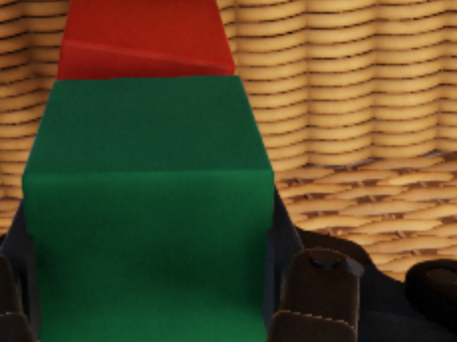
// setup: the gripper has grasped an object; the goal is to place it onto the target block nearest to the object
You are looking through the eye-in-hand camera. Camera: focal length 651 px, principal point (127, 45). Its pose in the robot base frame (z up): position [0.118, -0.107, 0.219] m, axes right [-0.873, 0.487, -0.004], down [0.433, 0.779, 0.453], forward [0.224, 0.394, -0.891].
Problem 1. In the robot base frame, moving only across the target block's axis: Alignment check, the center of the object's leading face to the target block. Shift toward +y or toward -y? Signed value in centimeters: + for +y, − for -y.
-0.38
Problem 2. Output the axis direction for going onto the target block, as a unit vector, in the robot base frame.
[0.00, 0.00, -1.00]
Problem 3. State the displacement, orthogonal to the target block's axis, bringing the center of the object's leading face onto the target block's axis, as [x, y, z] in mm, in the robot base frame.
[2.2, -3.8, 0.0]
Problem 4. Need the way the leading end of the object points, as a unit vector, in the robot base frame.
[0.04, 0.12, -0.99]
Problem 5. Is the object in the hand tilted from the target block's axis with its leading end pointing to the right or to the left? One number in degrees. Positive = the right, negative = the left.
1
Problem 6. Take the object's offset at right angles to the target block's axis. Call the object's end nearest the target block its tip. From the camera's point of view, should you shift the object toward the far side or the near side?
The near side
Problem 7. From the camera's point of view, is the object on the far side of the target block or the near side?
The far side
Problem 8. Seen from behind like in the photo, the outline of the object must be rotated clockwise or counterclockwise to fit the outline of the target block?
clockwise
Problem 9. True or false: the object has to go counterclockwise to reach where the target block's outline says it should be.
False.
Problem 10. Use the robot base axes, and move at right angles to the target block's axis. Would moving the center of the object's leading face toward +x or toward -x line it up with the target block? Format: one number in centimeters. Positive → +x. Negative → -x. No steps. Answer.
0.22
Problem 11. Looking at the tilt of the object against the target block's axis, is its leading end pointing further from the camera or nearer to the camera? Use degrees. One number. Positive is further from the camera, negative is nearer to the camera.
7
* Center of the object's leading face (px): (149, 156)
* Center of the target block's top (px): (135, 127)
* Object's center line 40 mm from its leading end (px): (150, 246)
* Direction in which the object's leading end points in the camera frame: [0.03, -0.34, 0.94]
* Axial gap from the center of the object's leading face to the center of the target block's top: 1.10 cm
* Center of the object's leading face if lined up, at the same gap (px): (135, 149)
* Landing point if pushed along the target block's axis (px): (148, 133)
